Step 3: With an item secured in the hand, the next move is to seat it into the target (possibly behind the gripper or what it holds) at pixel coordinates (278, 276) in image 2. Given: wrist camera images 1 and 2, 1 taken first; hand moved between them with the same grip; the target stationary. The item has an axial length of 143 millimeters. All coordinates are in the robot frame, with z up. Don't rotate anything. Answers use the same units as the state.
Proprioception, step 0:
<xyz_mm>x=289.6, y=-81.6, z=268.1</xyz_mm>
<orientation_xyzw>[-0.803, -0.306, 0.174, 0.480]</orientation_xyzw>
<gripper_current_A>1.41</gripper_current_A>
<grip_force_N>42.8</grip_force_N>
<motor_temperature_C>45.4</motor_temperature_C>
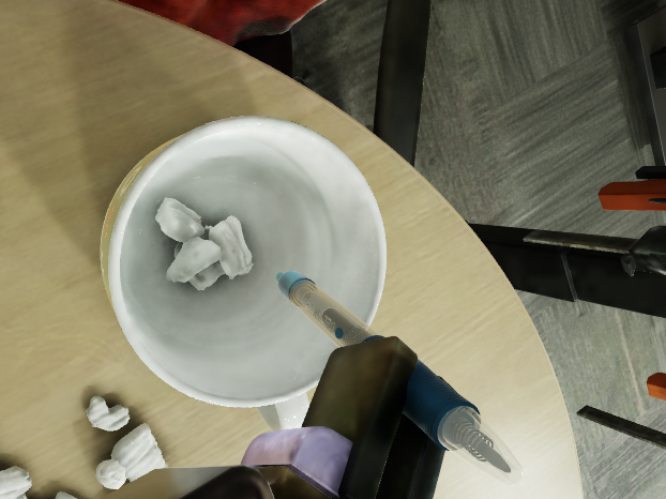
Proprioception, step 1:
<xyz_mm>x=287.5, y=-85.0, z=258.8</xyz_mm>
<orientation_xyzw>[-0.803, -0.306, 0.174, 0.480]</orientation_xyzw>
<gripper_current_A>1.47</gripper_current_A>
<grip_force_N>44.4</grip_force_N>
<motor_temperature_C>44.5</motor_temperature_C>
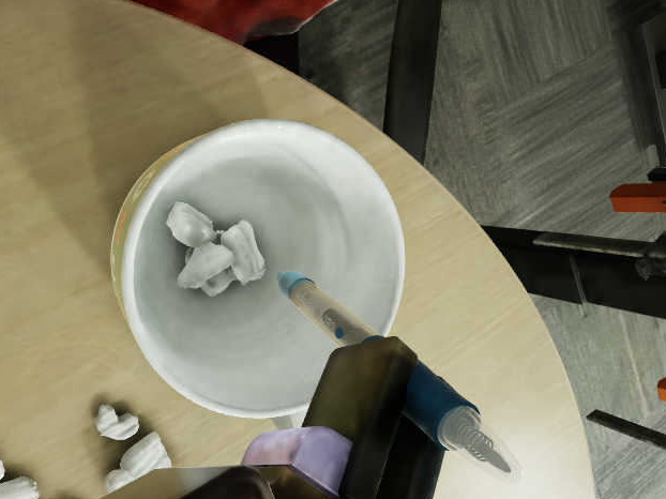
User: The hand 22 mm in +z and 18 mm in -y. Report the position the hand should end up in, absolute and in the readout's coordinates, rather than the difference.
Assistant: x=287.5, y=-103.0, z=280.8
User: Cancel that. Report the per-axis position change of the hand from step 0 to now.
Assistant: x=-2.1, y=-3.4, z=-9.3
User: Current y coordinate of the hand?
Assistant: -85.0 mm
